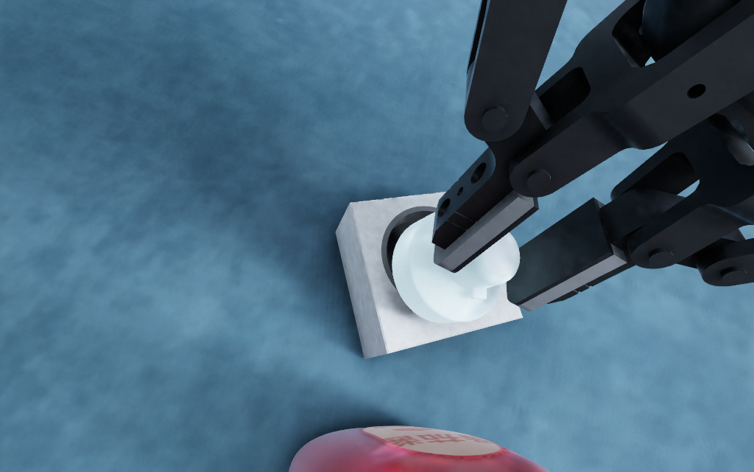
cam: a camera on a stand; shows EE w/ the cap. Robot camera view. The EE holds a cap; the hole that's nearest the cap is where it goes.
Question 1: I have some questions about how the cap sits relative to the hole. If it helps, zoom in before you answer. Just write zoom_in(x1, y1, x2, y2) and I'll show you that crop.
zoom_in(290, 180, 540, 430)
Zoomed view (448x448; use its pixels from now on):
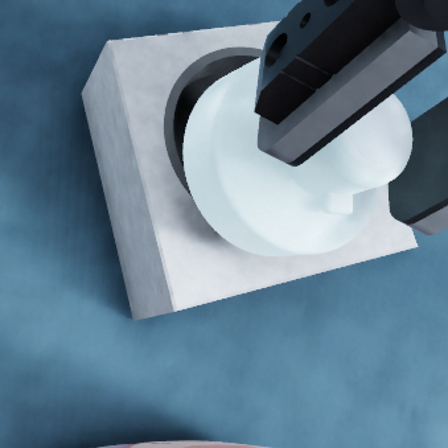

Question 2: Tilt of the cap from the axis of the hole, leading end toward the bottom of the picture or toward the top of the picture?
Up

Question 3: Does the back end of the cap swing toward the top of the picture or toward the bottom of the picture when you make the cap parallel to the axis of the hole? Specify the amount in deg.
Up, 5.9°

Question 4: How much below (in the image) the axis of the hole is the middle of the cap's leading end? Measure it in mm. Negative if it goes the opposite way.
11.0

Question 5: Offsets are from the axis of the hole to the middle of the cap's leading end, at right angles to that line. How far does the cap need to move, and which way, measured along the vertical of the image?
11.0 mm toward the top

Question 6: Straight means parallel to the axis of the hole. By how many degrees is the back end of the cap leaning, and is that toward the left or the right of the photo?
7.3°, toward the right.

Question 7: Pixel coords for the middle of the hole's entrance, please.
[256, 135]

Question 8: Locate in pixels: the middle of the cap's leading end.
[266, 160]

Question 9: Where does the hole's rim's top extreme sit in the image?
[252, 56]

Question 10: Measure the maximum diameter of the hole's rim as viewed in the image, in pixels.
175 px

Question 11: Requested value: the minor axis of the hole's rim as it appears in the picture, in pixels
150 px

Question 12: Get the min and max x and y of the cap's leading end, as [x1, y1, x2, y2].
[181, 70, 342, 256]

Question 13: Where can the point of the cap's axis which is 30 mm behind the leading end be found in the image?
[354, 134]

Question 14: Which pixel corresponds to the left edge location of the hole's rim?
[173, 127]

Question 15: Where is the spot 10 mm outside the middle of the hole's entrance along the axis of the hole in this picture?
[273, 122]

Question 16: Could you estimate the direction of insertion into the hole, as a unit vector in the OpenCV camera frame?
[-0.28, 0.35, 0.90]

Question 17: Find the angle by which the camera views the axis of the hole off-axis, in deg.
30.4°

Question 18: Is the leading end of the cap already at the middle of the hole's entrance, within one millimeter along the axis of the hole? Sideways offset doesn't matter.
No

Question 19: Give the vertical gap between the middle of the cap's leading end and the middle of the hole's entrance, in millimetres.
14.8 mm

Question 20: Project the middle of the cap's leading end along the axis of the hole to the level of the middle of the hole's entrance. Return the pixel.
[240, 176]
